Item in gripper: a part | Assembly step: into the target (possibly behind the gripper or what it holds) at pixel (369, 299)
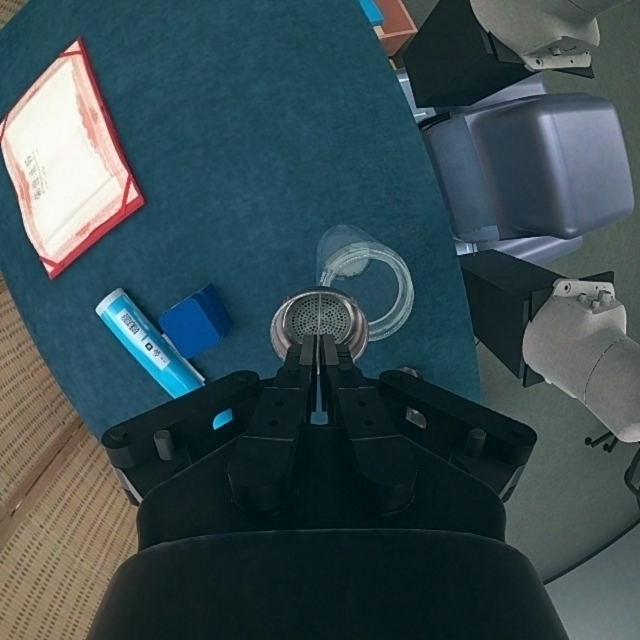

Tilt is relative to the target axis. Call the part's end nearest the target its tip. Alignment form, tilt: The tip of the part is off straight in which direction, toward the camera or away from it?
The tip is off straight by 8.1° toward the camera.
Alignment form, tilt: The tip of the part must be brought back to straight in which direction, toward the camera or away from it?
The tip must be brought back 8.1° away from the camera.
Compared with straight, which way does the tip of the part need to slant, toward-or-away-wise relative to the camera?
Away from the camera
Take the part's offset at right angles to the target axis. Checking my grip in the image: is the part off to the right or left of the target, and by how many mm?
Left, 32.3 mm
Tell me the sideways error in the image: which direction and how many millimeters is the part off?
Left, 32.3 mm
